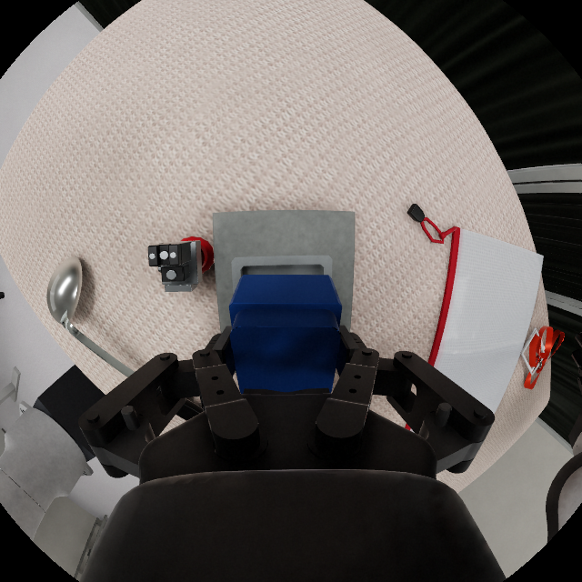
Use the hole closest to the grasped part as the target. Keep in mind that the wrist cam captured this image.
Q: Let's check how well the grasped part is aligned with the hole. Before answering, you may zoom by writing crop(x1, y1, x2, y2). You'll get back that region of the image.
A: crop(200, 240, 380, 420)
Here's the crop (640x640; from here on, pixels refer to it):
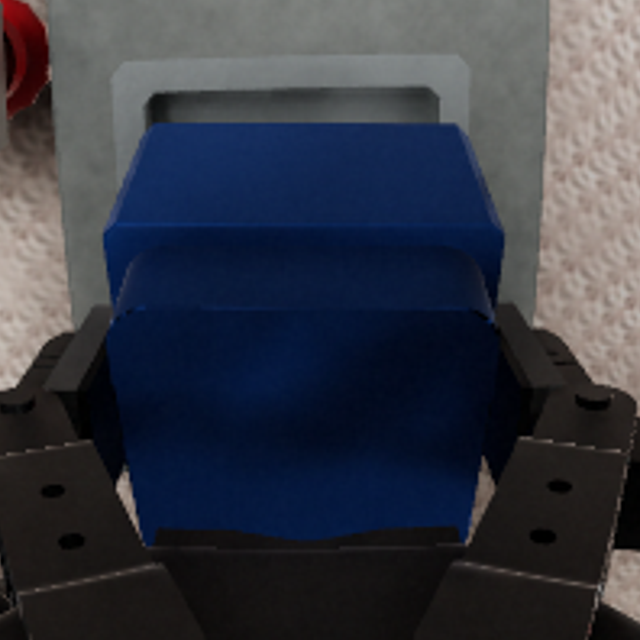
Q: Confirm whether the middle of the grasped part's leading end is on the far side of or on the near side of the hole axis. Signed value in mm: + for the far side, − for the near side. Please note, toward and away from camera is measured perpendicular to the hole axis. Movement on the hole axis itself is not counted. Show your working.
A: Leading end at [305, 264], hole at [295, 236]
Gap along the axis ≈ 16.4 mm
Pushed straight in, it lands at [299, 238]
Its miss has a component of 3.4 px to the far side
Scale that way ≈ 4.46 px/mm
Offset = 3.4 / 4.46 = 0.8 mm
=> +0.8
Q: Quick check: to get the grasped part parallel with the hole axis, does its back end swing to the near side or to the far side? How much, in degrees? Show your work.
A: Leading end at [305, 264]
50 mm back along its center line: [303, 445]
If it were straight, that would be at [330, 382]
The difference has a component of 61.2 px to the far side
At about 5.9 px/mm, that's 61.2 / 5.9 = 10.4 mm
Its back end leans asin(10.4 / 50) = 12° that way, so its leading end points to the near side
=> Near side, 12°
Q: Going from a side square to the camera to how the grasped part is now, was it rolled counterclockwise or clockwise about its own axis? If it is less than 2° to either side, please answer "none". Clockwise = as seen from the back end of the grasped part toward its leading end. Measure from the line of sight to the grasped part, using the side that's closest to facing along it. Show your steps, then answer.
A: Across its leading end, its midline runs from [155, 263] to [455, 264]
Square to the camera, that would run from [155, 262] to [455, 265]
So it's rolled about 1° counterclockwise
=> none
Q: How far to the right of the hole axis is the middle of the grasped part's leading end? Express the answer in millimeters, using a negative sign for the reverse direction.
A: +0.8
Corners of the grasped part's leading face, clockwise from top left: [142, 121], [468, 122], [442, 382], [168, 382]
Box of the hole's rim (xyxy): [142, 85, 440, 374]
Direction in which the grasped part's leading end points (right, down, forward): [-0.01, -0.46, 0.89]
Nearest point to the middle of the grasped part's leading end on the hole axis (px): [300, 262]
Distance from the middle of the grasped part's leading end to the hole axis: 1.1 mm
